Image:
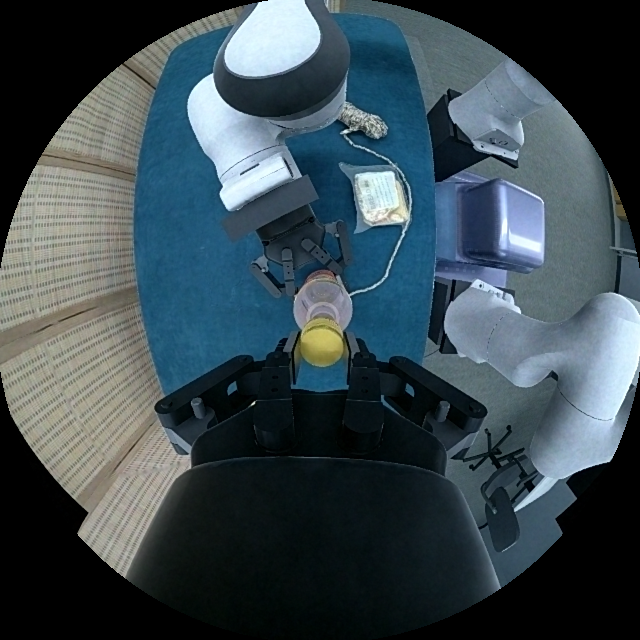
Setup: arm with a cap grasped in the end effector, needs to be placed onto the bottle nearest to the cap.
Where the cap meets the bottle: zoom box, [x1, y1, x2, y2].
[270, 270, 370, 370]
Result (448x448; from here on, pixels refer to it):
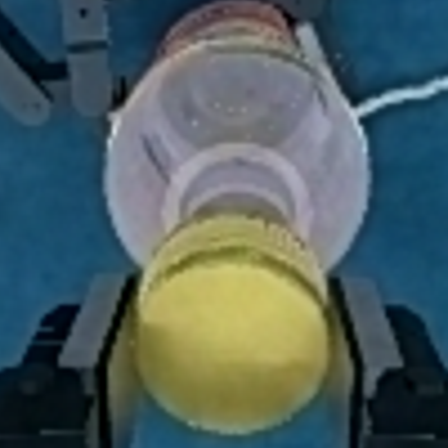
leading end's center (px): (233, 298)
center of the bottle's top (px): (237, 244)
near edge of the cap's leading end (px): (235, 209)
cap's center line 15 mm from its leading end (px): (232, 334)
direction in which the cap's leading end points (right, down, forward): [0.01, -0.30, 0.95]
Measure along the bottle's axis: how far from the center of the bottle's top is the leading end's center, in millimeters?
Can't tell exactly at this size: probably 26 to 47 mm. A closer look would help.
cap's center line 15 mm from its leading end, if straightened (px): (232, 334)
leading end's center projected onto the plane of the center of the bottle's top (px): (235, 233)
